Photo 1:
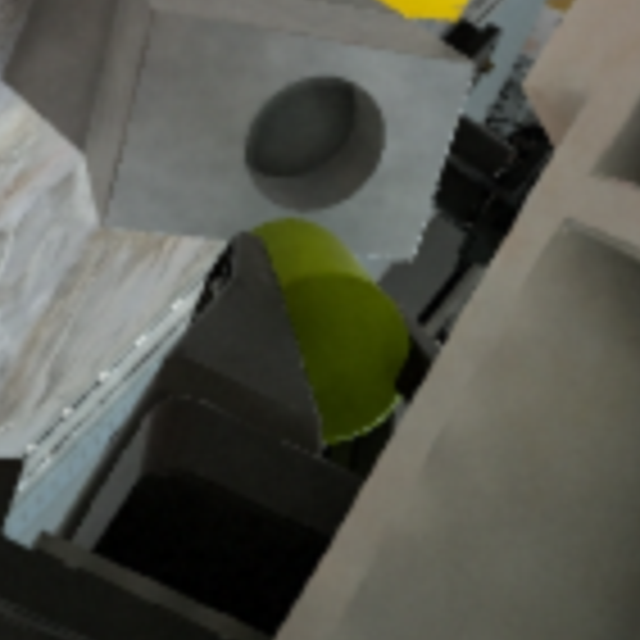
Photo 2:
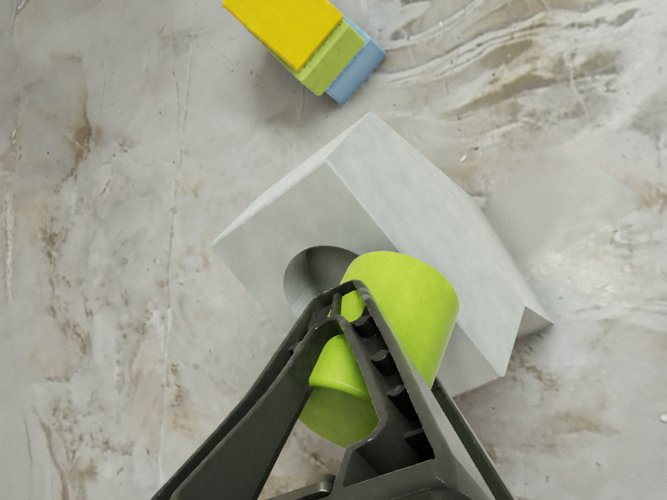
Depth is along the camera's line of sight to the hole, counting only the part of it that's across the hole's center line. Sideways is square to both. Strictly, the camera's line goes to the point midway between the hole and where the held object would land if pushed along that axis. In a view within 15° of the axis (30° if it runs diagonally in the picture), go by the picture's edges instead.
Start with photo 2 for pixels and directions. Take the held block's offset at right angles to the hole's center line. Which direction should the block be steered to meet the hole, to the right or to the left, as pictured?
It should be steered to the left.
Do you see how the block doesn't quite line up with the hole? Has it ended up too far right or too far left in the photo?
It's ended up too far right.
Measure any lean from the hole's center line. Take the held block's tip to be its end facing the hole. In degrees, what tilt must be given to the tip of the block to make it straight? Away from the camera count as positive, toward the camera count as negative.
+18°
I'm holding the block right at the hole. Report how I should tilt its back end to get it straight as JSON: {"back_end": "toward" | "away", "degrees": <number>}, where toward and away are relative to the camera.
{"back_end": "toward", "degrees": 18}
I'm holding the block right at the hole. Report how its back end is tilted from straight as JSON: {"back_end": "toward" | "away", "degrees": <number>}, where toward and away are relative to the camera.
{"back_end": "away", "degrees": 18}
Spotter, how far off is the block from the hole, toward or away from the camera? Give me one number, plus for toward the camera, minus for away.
+23.2 mm
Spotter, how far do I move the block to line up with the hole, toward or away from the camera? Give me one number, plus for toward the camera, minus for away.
-23.2 mm
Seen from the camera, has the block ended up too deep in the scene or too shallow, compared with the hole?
Too shallow
